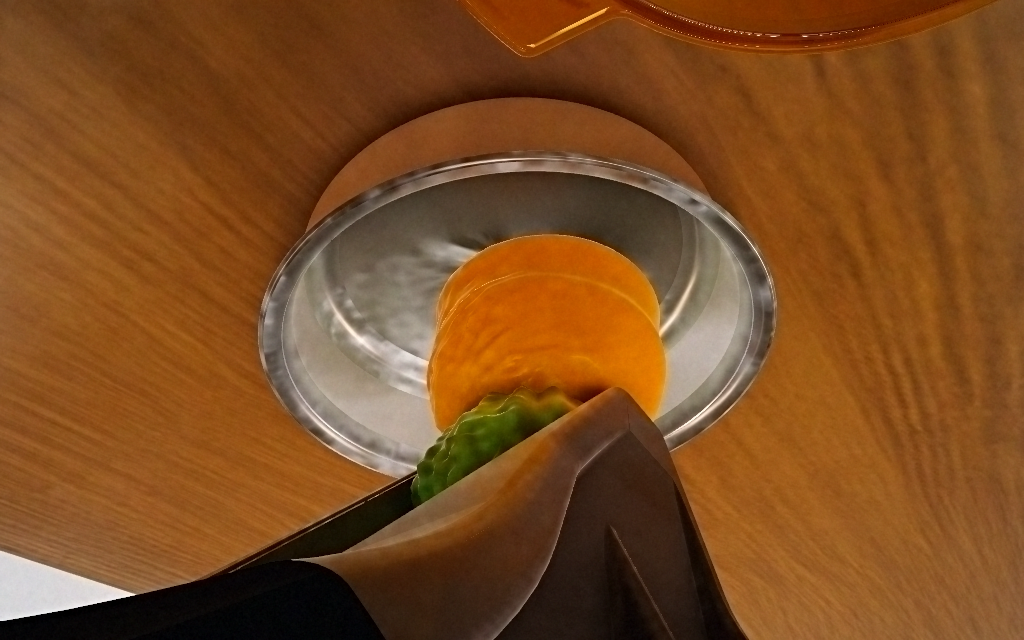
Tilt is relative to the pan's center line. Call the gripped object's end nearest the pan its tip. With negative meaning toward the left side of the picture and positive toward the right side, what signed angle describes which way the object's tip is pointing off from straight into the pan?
+4.6°

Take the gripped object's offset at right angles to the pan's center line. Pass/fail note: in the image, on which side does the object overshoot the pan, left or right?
Right

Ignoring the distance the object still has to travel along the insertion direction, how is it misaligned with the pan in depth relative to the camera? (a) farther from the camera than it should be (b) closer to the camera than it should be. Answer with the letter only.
b

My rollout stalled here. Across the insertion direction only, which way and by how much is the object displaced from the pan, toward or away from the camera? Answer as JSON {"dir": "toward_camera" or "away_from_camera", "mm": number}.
{"dir": "toward_camera", "mm": 16.8}

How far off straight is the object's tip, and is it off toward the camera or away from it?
5.5°, away from the camera
